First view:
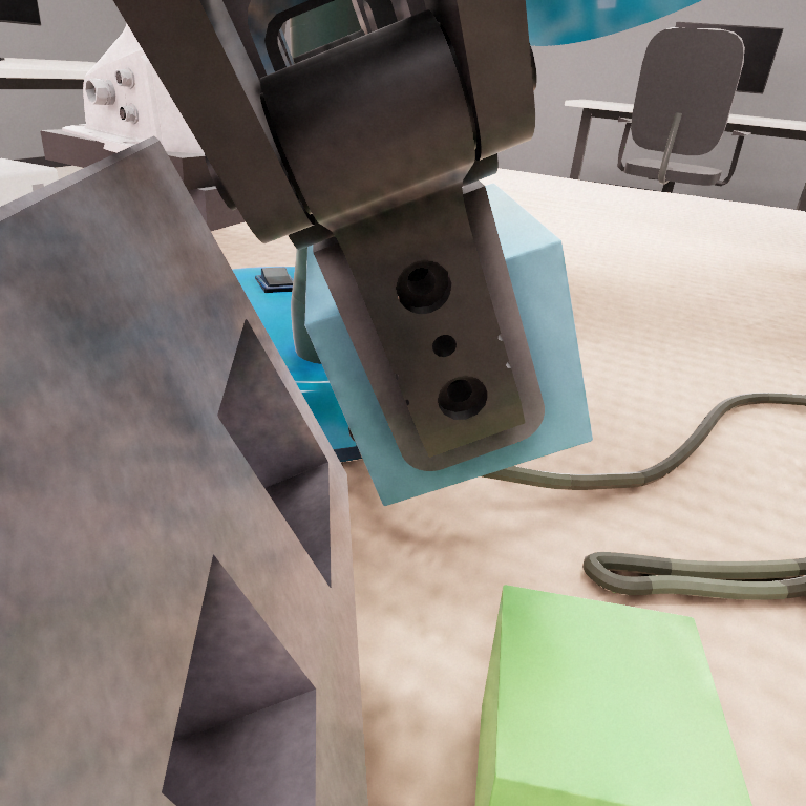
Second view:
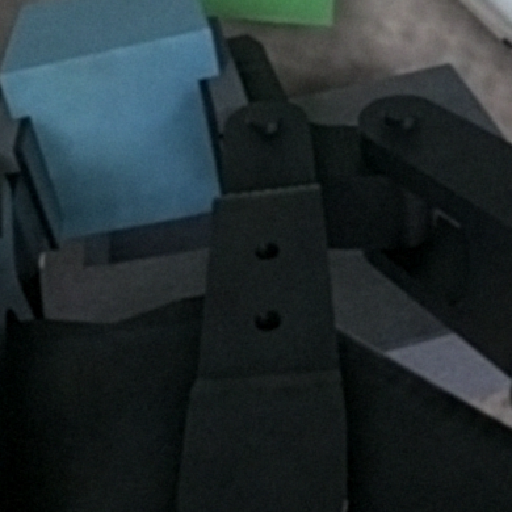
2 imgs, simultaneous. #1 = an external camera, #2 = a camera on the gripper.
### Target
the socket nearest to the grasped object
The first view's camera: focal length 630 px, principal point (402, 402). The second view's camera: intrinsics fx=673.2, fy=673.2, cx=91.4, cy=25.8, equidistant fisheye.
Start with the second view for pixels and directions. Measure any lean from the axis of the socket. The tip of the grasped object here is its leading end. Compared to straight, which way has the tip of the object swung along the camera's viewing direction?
Toward the camera

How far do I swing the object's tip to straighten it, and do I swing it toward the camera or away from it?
4.4°, away from the camera

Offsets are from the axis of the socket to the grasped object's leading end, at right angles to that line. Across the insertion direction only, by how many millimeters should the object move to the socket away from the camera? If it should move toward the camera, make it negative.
+7.6 mm

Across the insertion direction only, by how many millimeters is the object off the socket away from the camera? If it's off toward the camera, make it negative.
-7.6 mm

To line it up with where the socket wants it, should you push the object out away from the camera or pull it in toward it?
Push out

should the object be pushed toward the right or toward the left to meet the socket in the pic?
toward the right

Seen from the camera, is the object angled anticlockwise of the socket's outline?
Yes

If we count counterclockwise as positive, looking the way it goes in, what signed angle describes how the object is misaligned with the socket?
2.5°
